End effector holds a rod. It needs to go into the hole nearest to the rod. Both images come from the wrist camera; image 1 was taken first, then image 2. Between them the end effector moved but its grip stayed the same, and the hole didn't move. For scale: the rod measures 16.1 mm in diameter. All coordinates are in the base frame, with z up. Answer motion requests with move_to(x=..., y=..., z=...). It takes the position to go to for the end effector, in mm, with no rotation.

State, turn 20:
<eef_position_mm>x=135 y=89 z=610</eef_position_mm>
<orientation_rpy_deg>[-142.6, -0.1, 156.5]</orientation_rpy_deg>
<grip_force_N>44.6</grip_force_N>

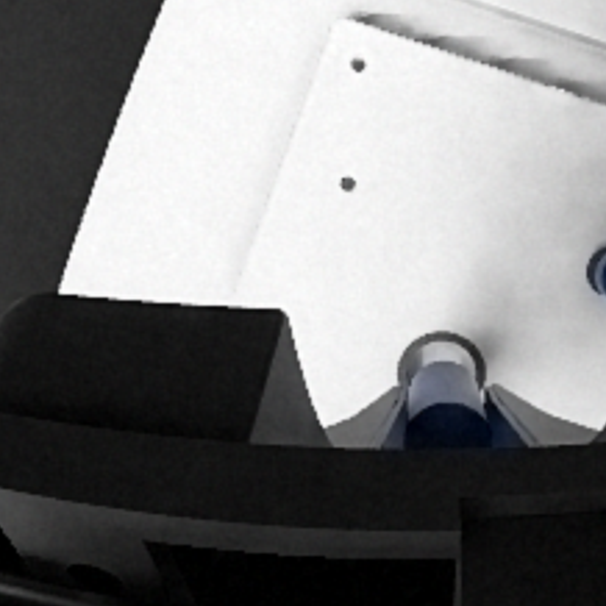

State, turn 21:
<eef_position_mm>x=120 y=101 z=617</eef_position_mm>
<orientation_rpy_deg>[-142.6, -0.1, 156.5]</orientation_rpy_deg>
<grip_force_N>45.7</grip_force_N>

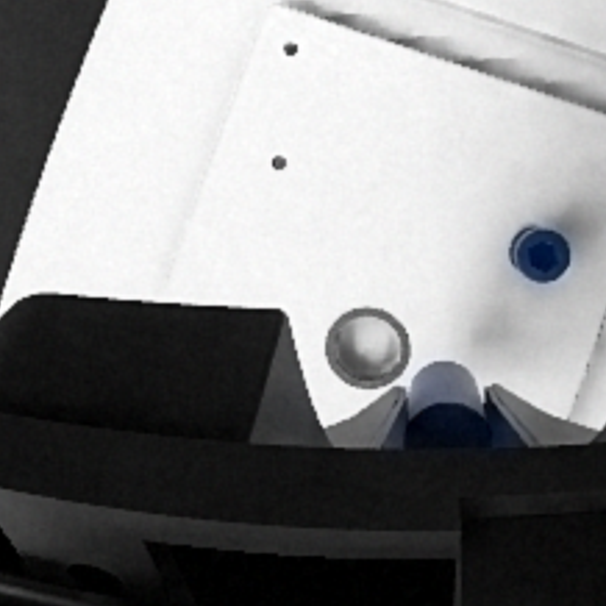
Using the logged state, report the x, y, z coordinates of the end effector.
x=120 y=101 z=617
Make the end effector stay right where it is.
move_to(x=120, y=101, z=617)
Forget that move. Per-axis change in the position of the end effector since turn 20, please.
x=-15 y=12 z=7
